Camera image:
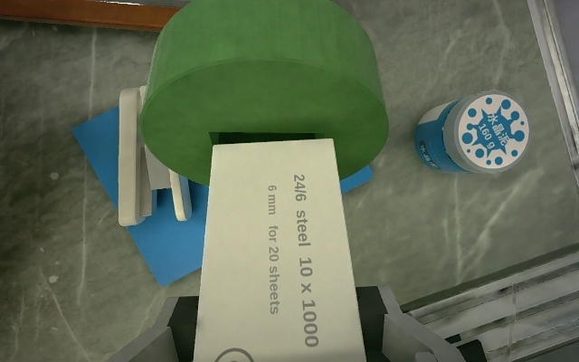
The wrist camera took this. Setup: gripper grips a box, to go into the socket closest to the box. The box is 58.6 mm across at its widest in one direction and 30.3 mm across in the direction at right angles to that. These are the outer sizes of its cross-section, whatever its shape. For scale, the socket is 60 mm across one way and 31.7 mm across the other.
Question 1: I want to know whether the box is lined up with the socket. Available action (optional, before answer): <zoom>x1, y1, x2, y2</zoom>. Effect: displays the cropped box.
<zoom>70, 22, 410, 362</zoom>
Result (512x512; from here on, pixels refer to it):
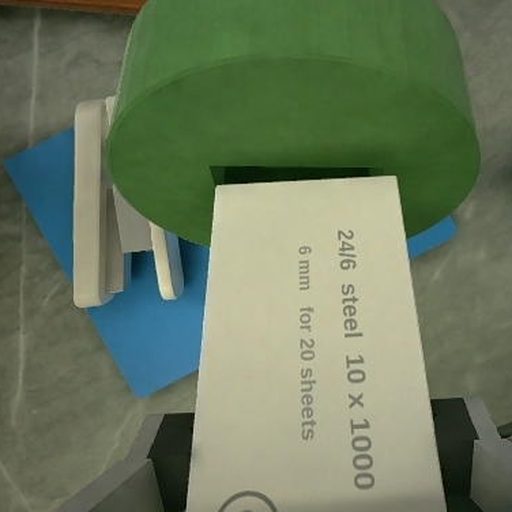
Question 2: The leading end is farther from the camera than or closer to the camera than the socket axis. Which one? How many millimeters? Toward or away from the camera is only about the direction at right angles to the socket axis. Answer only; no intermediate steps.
7 mm closer
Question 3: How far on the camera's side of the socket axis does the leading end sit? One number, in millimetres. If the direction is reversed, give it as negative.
7
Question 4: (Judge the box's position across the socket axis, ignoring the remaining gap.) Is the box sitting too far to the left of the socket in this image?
No
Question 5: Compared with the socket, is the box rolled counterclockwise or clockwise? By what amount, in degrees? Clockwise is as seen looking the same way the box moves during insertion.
5 degrees counterclockwise
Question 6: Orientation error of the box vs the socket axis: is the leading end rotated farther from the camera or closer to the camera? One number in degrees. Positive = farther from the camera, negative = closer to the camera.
6
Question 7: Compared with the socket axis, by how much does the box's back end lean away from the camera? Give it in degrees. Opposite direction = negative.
-6
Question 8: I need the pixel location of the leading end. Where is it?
(309,206)
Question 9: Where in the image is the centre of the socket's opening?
(297,190)
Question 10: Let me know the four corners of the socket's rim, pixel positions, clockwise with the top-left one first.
(209,165), (384,167), (371,212), (221,211)
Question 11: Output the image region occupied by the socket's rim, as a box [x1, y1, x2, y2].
[209, 165, 384, 212]
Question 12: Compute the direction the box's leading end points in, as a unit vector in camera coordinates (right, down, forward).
[-0.05, -0.85, 0.52]
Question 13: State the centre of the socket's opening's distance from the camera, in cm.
18.3 cm
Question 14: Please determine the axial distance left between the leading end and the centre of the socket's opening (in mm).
11
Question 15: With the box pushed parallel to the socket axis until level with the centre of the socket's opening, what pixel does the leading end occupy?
(308,180)
